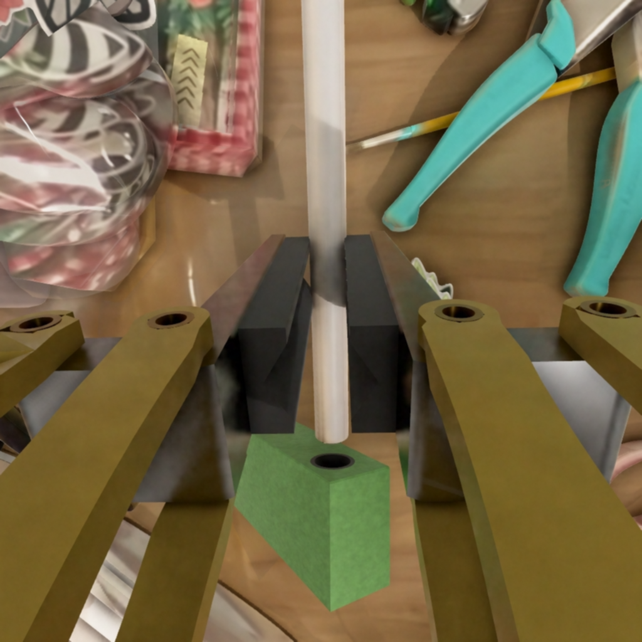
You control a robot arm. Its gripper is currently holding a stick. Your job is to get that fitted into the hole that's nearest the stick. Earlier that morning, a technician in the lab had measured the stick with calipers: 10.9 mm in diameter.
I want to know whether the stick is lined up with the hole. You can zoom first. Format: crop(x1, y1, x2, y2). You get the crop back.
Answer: crop(210, 290, 410, 490)
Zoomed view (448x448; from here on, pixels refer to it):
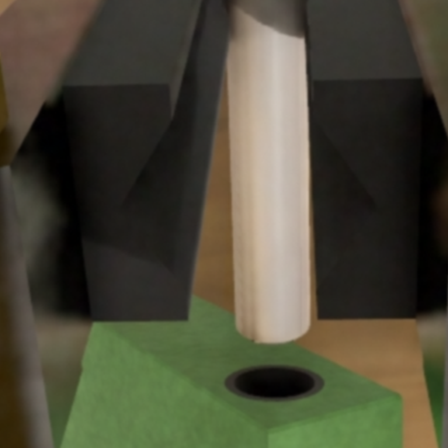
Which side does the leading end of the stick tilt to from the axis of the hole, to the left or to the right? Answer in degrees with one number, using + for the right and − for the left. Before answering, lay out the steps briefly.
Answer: Leading end at (273, 327)
30 mm back along its center line: (268, 135)
If it were straight, that would be at (272, 125)
The difference has a component of 3.1 px to the left
At about 6.98 px/mm, that's 3.1 / 6.98 = 0.4 mm
Its tail end leans asin(0.4 / 30) = 1° that way, so its leading end points to the right
So: +1
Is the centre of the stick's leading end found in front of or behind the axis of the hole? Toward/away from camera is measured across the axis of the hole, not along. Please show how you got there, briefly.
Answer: Leading end at (273, 327), hole at (274, 382)
Gap along the axis ≈ 6.8 mm
Pushed straight in, it lands at (273, 372)
Its miss has a component of 9.6 px away from the viewer
Scale that way ≈ 2.46 px/mm
Offset = 9.6 / 2.46 = 3.9 mm
So: behind
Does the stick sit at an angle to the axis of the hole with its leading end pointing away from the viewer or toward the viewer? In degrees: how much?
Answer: away, 12 degrees
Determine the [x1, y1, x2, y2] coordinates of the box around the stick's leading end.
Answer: [236, 309, 310, 347]
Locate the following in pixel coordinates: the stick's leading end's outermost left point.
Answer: (235, 327)
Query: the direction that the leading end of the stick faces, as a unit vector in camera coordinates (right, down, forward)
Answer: [0.03, 0.97, 0.26]
